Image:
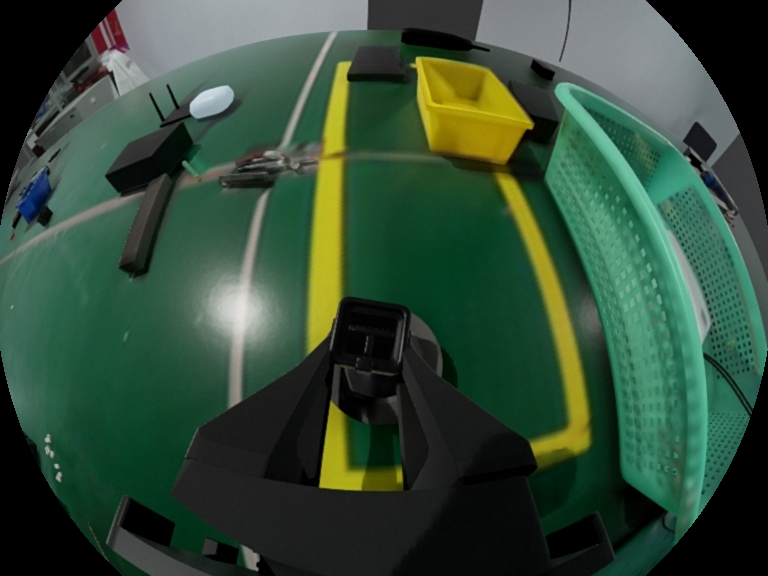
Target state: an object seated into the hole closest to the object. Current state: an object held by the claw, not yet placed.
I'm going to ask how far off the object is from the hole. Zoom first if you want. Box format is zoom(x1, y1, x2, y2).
zoom(290, 250, 470, 430)
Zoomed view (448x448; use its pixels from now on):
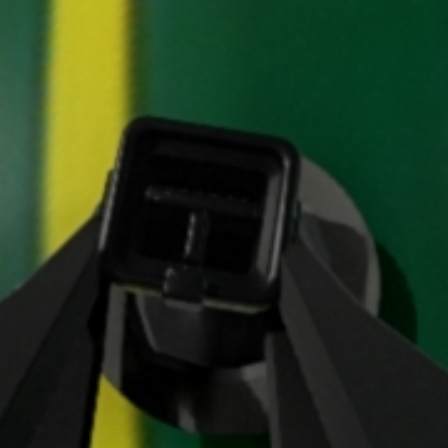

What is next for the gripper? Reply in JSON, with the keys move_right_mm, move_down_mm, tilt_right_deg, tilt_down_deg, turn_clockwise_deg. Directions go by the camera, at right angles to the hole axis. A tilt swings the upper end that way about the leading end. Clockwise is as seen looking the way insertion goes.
{"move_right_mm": 5.3, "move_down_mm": 7.9, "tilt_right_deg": 1, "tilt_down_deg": 0, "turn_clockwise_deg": 0}

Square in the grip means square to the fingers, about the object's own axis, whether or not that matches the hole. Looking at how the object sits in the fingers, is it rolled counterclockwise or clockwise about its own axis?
clockwise
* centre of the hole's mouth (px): (228, 281)
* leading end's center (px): (201, 236)
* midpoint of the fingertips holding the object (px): (190, 244)
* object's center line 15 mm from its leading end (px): (200, 219)
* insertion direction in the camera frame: [-0.05, 0.40, 0.91]
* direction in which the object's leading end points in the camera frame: [-0.03, 0.40, 0.92]

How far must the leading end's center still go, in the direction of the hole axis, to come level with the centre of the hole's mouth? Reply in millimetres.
Can't tell exactly when looking along the axis: roughly 0 to 7 mm. A side view would settle it.
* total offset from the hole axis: 10 mm
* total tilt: 1°
